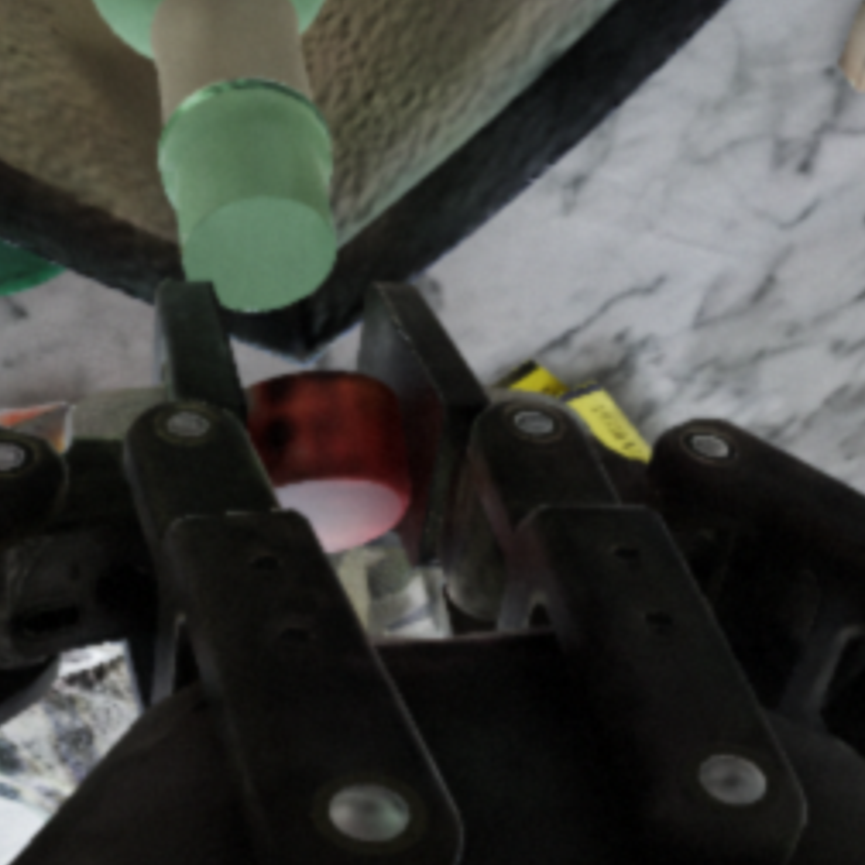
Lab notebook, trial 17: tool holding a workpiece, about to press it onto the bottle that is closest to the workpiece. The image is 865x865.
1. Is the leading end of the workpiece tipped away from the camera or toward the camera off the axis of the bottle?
Toward
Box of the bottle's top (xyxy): [182, 195, 337, 311]
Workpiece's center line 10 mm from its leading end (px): [312, 493]
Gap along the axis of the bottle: 30.4 mm
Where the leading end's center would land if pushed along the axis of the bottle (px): [277, 253]
